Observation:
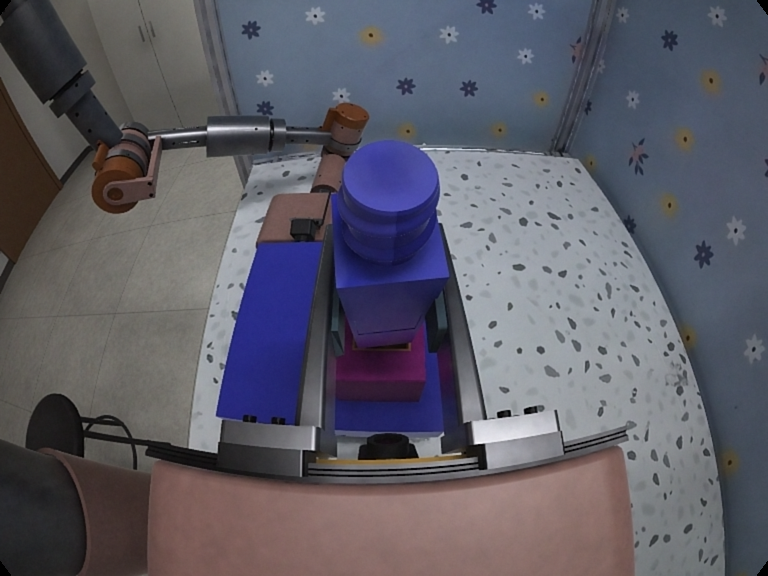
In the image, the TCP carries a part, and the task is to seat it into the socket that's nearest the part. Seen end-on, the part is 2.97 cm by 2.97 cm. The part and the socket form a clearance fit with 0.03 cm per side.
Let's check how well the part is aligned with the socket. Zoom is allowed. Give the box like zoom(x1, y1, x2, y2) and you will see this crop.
zoom(190, 60, 520, 390)
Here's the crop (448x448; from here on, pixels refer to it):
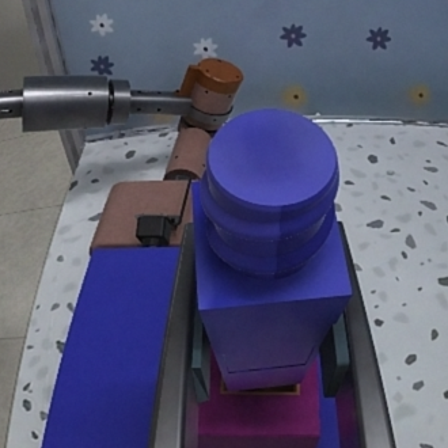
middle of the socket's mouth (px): [260, 359]
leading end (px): [260, 352]
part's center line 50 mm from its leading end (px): [262, 313]
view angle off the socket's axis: 27°
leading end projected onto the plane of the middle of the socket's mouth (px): [260, 359]
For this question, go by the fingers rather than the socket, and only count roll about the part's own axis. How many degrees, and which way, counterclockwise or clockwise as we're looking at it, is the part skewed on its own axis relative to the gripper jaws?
5 degrees counterclockwise
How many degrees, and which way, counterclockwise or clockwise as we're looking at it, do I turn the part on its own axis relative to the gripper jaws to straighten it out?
5 degrees clockwise
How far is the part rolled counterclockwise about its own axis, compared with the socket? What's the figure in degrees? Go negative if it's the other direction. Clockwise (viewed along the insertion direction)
8
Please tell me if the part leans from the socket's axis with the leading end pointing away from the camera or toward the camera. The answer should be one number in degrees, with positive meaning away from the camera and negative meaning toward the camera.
14
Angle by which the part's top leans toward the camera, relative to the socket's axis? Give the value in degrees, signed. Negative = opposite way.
14
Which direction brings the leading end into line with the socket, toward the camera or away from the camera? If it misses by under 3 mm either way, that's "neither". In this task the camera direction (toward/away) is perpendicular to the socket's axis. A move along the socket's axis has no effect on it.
neither
